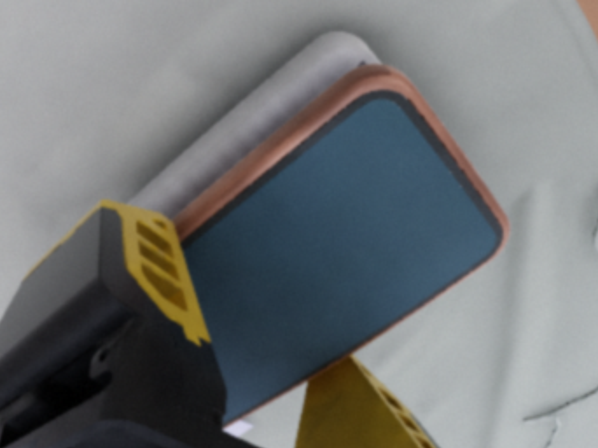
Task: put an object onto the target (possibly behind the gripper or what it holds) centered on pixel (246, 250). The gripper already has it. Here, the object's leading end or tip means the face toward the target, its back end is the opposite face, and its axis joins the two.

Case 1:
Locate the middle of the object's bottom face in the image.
(249, 298)

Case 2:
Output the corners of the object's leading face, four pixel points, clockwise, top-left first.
(19, 353), (378, 44), (509, 222), (177, 436)

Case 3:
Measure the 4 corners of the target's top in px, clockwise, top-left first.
(58, 299), (354, 46), (465, 188), (179, 379)

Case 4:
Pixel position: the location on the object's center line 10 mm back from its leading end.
(251, 320)

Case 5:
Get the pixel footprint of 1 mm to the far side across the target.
2.3

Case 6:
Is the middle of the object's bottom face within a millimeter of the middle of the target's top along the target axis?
no

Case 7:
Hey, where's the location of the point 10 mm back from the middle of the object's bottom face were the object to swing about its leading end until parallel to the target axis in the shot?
(249, 320)

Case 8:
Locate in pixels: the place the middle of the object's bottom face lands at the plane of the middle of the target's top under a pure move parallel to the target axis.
(248, 269)

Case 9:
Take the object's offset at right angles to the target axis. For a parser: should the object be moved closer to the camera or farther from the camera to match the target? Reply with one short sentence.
It should be moved closer to the camera.

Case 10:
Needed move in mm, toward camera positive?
8.6 mm

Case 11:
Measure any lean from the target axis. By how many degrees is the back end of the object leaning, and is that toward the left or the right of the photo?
4°, toward the right.

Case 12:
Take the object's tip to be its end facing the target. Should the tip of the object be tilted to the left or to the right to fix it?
The tip should be tilted to the right.

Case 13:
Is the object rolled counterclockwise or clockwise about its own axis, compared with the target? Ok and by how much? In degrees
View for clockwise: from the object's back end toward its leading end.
0 deg

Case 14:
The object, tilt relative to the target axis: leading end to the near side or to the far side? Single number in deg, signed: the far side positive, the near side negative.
-1

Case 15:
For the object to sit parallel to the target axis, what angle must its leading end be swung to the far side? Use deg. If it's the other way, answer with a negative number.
1
